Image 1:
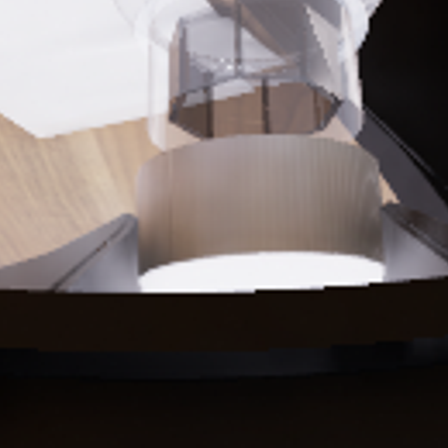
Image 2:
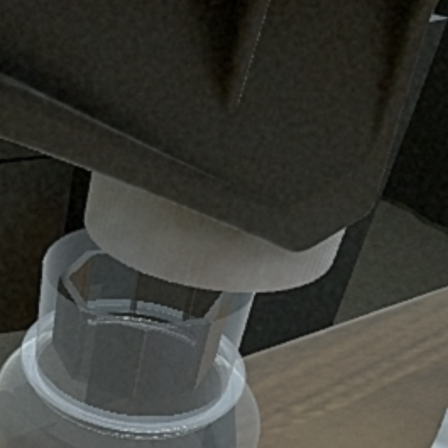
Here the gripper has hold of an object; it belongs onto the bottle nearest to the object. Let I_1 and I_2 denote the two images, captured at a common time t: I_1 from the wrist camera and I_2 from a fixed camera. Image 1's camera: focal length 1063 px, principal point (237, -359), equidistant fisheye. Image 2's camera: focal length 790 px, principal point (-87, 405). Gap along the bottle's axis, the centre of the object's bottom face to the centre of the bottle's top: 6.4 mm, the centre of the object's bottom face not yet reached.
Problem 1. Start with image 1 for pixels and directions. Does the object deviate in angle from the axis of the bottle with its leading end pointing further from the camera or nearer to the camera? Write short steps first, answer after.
If it were straight, the object would be seen about 67° from end-on
It's seen about 71° from end-on
Its rear end leans 71 - 67 = 4° further from the camera, so its leading end points nearer to the camera
So: nearer

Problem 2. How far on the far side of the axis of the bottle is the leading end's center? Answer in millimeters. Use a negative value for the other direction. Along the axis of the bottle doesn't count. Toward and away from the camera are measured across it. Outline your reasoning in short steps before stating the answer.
Image 1: leading end at (257, 176), bottle at (253, 113)
Image 2: leading end at (204, 233), bottle at (144, 284)
Let g be the gap along the axis, d the offset away from image 1's camera, and s the offset to the right in image 1
s ≈ 0.2 mm
In image 1 it looks 10.2 mm out along the axis: 0.9 g + 0.44 d = 10.2
In image 2 it looks 7.4 mm across the axis (right is positive): 0.75 d - 0.66 s = 7.4
Solving: g = 6.4 mm, d = 10.0 mm
So: 10.0
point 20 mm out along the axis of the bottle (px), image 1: (258, 236)
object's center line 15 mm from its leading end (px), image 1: (261, 268)
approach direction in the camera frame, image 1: [-0.02, -0.62, 0.78]
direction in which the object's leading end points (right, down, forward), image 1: [-0.03, -0.66, 0.75]
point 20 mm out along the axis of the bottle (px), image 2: (168, 160)
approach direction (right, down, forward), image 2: [0.02, 0.77, 0.64]
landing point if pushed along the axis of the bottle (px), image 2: (196, 269)
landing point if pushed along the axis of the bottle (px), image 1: (256, 140)

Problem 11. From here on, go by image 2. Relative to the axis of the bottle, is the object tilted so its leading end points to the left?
yes

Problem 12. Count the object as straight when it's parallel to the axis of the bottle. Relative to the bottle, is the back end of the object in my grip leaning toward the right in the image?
Yes

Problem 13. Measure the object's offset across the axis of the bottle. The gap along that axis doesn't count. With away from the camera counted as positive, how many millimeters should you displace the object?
-7.1 mm

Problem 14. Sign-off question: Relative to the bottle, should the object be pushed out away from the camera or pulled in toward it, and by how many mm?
In toward the camera, 7.1 mm
